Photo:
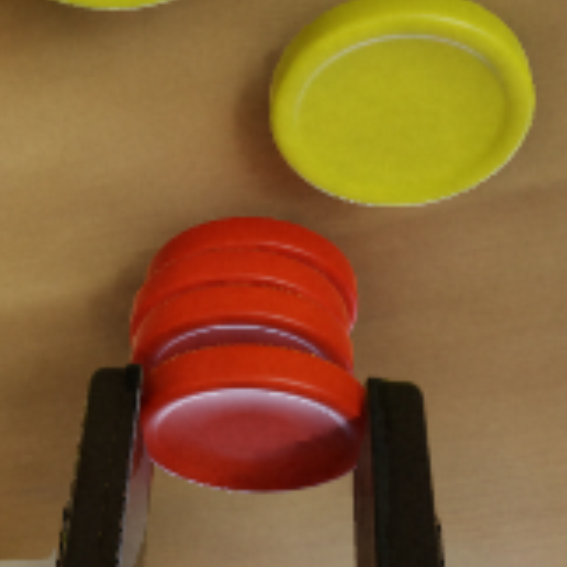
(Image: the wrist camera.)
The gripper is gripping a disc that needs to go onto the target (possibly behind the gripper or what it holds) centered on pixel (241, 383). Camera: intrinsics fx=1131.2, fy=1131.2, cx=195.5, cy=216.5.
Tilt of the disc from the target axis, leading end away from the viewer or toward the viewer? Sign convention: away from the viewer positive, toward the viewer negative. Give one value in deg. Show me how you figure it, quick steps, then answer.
Leading end at (253, 404)
10 mm back along its center line: (250, 473)
If it were straight, that would be at (251, 470)
The difference has a component of 2.9 px away from the viewer
At about 3.99 px/mm, that's 2.9 / 3.99 = 0.7 mm
Its back end leans asin(0.7 / 10) = 4° that way, so its leading end points toward the viewer
So: -4
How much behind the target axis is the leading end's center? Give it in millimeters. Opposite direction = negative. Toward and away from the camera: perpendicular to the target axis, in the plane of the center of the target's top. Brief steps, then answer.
Leading end at (253, 404), target at (241, 383)
Gap along the axis ≈ 6.7 mm
Pushed straight on, it lands at (254, 363)
Its miss has a component of 20.9 px toward the viewer
Scale that way ≈ 4.12 px/mm
Offset = 20.9 / 4.12 = 5.1 mm
So: -5.1
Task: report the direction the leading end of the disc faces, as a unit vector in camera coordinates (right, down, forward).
[0.07, -0.78, 0.62]
